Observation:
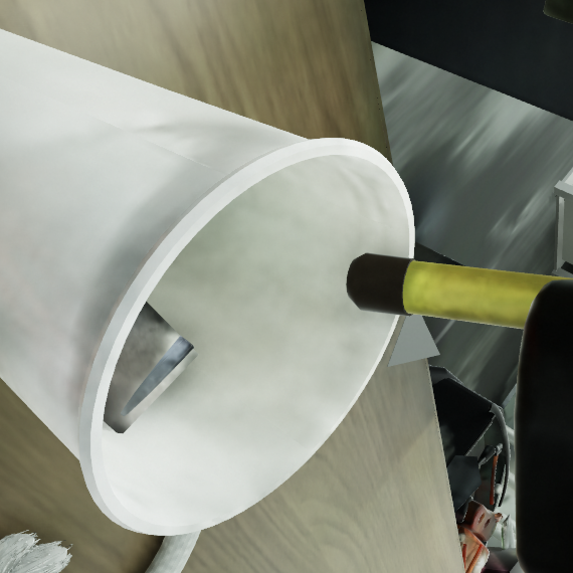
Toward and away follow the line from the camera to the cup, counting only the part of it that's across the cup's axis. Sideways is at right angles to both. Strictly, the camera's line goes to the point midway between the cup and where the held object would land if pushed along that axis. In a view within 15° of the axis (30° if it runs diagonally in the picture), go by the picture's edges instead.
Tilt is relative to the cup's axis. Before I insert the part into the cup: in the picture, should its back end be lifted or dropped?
Dropped

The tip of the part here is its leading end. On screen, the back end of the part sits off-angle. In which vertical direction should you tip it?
Down

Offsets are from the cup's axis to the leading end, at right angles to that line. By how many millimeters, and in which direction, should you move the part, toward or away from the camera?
9.1 mm toward the camera

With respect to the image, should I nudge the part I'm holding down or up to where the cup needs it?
down

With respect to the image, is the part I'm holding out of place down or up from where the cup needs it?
up

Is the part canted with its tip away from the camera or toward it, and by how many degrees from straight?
Tip toward the camera, 2.7°

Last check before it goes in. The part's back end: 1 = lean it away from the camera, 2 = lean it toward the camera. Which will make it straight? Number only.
2

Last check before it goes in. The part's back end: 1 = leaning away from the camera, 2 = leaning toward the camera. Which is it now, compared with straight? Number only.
1
